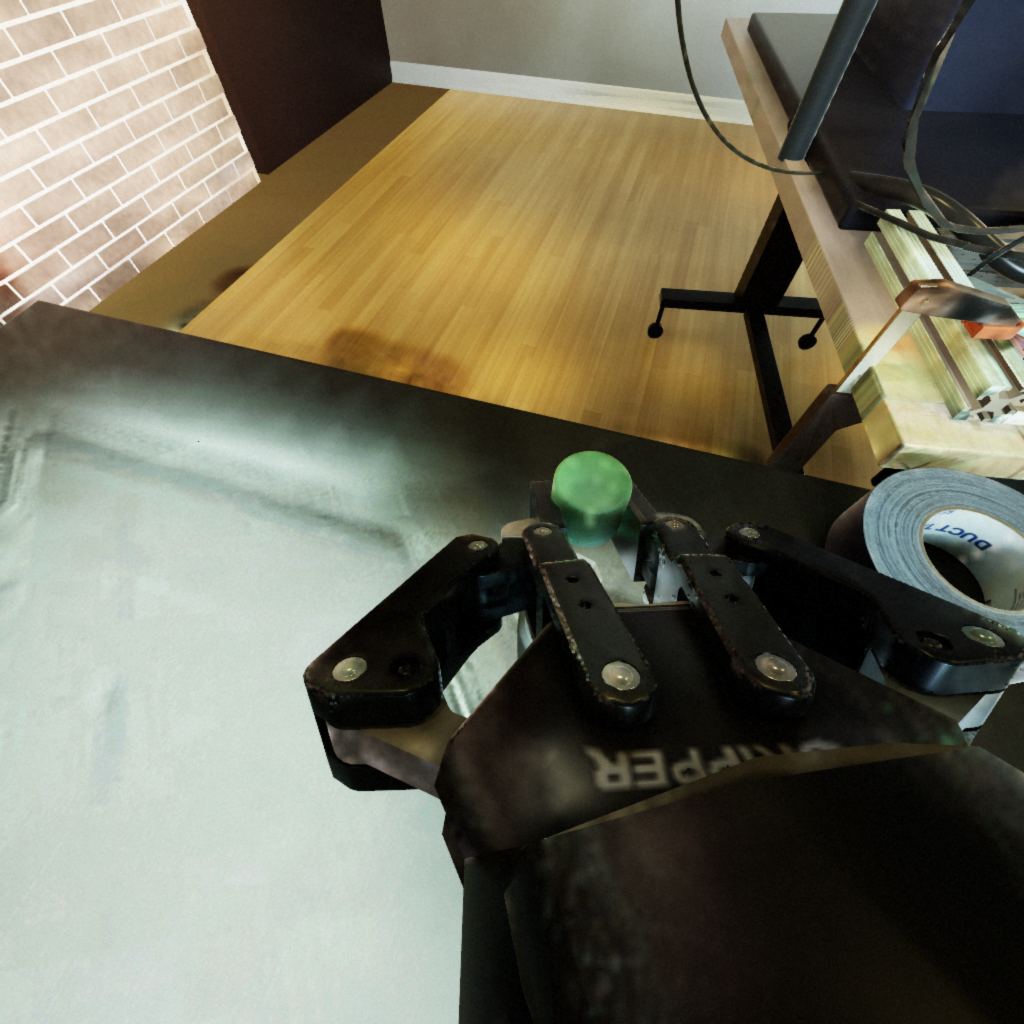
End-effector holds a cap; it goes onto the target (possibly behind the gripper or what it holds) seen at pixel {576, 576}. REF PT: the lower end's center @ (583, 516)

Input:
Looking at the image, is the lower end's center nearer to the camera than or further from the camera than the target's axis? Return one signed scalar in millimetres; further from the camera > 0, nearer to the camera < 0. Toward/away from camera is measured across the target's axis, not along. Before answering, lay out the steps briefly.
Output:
Lower end at (583, 516), target at (576, 576)
Gap along the axis ≈ 30.1 mm
Pushed straight on, it lands at (574, 553)
Its miss has a component of 21.5 px further from the camera
Scale that way ≈ 2.2 px/mm
Offset = 21.5 / 2.2 = 9.8 mm
Answer: 9.8

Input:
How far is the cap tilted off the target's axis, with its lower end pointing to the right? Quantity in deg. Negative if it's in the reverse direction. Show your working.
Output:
Lower end at (583, 516)
20 mm back along its center line: (592, 484)
If it were straight, that would be at (591, 485)
The difference has a component of 0.2 px to the right
At about 3.15 px/mm, that's 0.2 / 3.15 = 0.1 mm
Its top leans asin(0.1 / 20) = 0° that way
Answer: 0
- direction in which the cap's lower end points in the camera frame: [0.00, 0.52, 0.85]
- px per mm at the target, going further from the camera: 2.3
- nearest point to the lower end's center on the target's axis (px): (586, 542)
